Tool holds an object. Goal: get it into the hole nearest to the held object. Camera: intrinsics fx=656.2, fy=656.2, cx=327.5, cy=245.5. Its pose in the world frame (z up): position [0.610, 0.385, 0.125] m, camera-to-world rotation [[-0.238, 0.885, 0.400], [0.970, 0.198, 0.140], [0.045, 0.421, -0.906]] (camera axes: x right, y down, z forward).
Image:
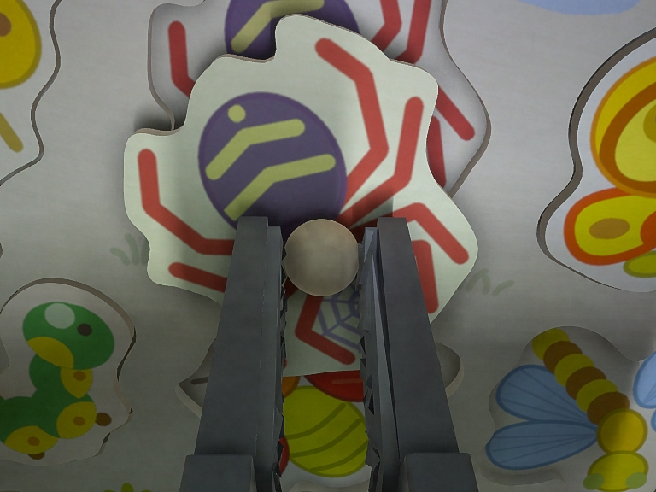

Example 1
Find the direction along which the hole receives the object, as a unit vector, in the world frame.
[0.00, 0.00, -1.00]
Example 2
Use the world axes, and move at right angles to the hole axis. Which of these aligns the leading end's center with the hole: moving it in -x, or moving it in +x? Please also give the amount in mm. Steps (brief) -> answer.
Move right ≈ 5.7 mm, along [-0.34, 0.94, 0.00]
Move away from the camera ≈ -17.3 mm, along [0.94, 0.34, 0.00]
x: 5.7 × -0.34 + -17.3 × 0.94 = -18.2 mm
Answer: -x, 18.2 mm
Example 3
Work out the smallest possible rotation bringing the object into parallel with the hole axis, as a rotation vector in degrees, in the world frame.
[0, 1, 0]
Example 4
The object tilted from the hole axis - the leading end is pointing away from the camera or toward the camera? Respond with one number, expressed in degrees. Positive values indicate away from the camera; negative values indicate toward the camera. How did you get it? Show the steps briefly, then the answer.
If it were straight, the object would be seen about 22° from end-on
It's seen about 21° from end-on
Its back end leans 22 - 21 = 1° toward the camera, so its leading end points away from the camera
Answer: 1
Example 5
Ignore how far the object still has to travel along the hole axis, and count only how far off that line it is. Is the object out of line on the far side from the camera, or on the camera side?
On the far side from the camera, 17.3 mm.
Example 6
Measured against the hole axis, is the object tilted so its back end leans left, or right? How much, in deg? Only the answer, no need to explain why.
0 degrees
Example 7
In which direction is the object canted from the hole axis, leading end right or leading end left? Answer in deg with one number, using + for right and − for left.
0
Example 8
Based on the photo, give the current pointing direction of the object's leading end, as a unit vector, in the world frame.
[0.02, 0.01, -1.00]
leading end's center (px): (310, 211)
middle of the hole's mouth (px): (329, 97)
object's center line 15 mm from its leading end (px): (311, 246)
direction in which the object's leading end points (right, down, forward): [-0.04, -0.41, 0.91]
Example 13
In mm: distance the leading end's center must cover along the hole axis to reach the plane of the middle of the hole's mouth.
Unclear from nearly end-on: probably 4 to 17 mm. A look from the side would help.
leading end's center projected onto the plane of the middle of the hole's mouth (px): (309, 191)
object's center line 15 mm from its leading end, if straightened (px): (312, 248)
